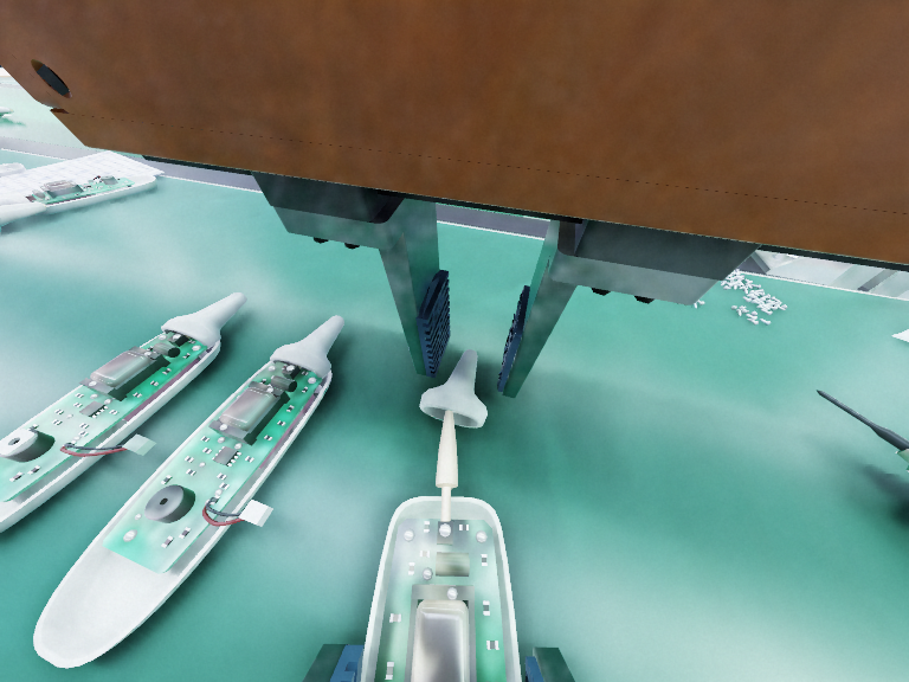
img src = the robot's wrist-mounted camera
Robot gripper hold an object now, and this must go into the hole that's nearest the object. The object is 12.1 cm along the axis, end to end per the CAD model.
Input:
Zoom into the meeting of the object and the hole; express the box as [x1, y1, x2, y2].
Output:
[370, 380, 520, 530]
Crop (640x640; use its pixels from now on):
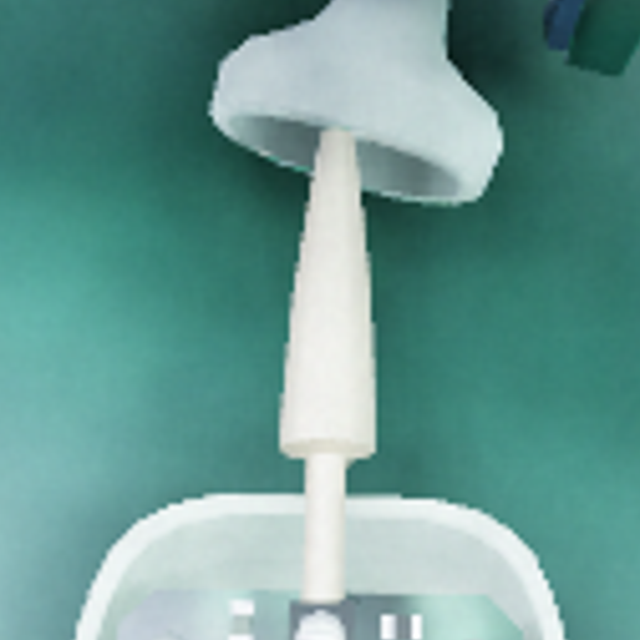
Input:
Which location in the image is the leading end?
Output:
x=337, y=135
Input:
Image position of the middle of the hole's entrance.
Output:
x=343, y=155
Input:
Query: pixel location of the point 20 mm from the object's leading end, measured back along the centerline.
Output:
x=329, y=383
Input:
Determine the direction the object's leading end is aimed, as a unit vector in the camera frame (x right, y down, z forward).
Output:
[0.02, -0.75, 0.66]
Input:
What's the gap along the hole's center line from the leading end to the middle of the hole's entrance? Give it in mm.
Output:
1.8 mm
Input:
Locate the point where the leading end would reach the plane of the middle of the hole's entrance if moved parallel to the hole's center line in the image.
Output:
x=343, y=117
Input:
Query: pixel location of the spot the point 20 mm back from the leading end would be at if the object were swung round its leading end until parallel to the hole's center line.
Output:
x=257, y=369
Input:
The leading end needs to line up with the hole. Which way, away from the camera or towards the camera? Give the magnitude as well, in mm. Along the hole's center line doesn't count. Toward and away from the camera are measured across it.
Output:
6.8 mm away
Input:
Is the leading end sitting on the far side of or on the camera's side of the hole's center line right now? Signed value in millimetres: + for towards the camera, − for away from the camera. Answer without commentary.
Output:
6.8
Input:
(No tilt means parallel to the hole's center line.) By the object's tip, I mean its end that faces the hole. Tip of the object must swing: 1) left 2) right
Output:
2
